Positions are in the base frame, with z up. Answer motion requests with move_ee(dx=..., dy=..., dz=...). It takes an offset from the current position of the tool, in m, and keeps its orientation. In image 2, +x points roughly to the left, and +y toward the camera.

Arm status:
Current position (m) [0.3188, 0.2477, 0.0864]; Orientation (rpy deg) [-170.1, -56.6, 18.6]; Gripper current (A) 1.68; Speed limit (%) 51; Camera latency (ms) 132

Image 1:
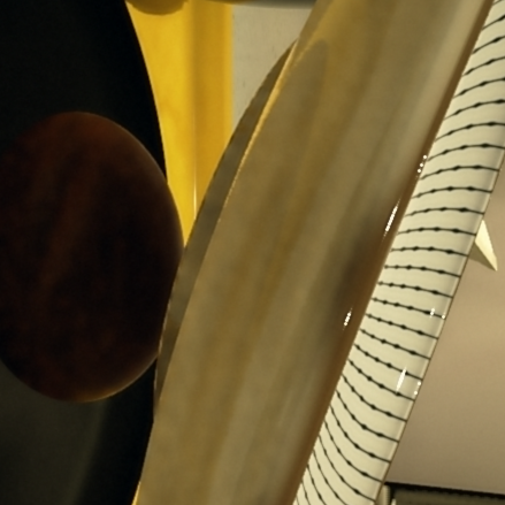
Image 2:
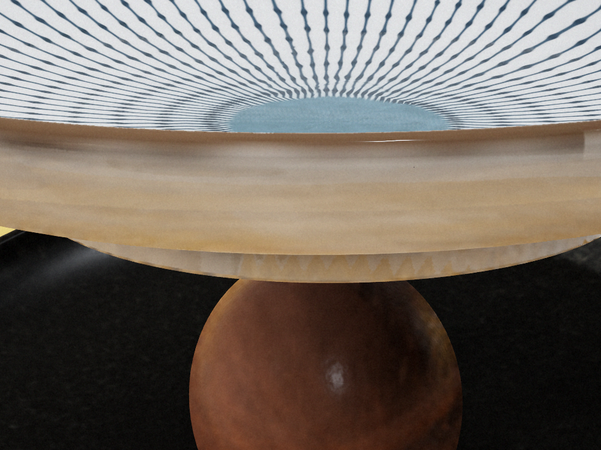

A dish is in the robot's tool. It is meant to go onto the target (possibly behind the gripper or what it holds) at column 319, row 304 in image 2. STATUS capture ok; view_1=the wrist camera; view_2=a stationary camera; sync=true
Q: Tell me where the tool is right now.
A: [0.3188, 0.2477, 0.0864]
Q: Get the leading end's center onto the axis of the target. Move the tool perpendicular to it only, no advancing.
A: move_ee(dx=0.0020, dy=0.0003, dz=0.0000)
